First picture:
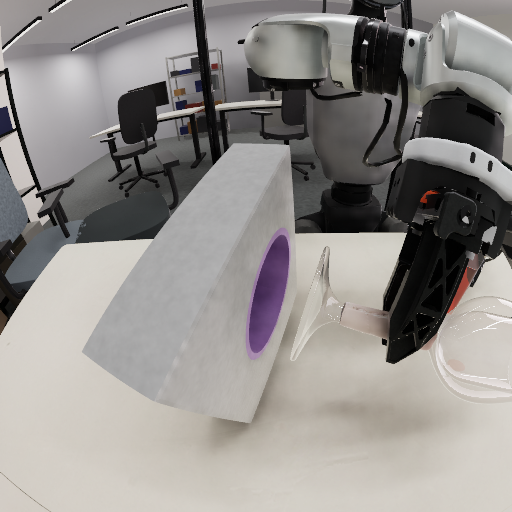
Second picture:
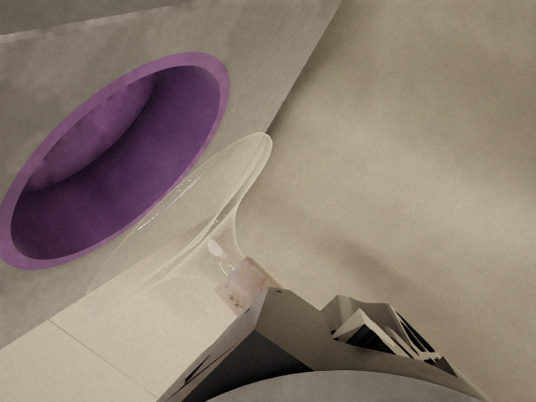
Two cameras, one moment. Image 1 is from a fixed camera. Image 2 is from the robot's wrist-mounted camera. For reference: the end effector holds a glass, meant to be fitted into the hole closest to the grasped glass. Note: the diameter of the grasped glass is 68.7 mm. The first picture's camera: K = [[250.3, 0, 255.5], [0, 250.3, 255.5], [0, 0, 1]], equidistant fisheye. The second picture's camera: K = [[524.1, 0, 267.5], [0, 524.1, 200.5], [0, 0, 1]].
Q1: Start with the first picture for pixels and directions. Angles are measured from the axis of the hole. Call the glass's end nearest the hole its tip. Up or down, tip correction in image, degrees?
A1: Down 4°

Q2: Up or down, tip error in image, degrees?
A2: Up 4°

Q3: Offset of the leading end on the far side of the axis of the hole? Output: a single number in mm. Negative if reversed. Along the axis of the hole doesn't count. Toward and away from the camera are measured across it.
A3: 0.0

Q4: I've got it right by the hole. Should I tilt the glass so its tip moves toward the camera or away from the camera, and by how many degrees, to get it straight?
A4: Tip away from the camera, 2°

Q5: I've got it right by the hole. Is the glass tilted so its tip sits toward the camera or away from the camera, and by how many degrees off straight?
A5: Tip toward the camera, 2°
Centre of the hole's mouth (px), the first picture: (272, 294)
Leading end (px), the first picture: (309, 303)
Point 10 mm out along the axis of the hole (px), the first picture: (288, 298)
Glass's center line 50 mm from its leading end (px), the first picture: (390, 326)
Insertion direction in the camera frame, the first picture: [-0.93, -0.18, 0.32]
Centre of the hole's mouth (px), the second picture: (128, 168)
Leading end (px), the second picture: (181, 223)
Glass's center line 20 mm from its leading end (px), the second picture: (232, 274)
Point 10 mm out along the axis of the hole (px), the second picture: (151, 192)
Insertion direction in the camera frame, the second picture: [-0.71, -0.68, 0.19]
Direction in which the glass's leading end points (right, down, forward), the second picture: [-0.72, -0.69, 0.11]
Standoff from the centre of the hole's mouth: 22.7 mm
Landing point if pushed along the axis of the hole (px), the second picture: (128, 169)
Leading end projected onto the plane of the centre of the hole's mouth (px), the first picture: (272, 295)
